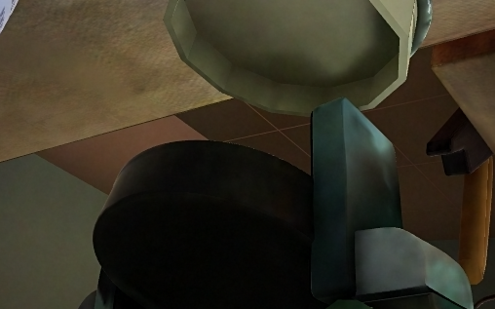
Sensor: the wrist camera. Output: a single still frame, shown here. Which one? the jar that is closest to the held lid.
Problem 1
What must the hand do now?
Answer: Swing the held lid's back end 16.0° further from the camera, pivoting on its leading end. Shift the held lid 28.8 mm nearer to the camera. Then guide it straight on.
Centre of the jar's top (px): (282,49)
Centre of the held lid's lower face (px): (231,228)
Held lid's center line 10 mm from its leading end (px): (218,270)
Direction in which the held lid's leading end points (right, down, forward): [0.23, -0.71, 0.67]
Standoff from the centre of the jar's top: 24.7 mm
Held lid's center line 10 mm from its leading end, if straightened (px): (217,275)
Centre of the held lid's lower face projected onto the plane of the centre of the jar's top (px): (260,126)
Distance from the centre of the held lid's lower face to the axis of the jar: 28.8 mm
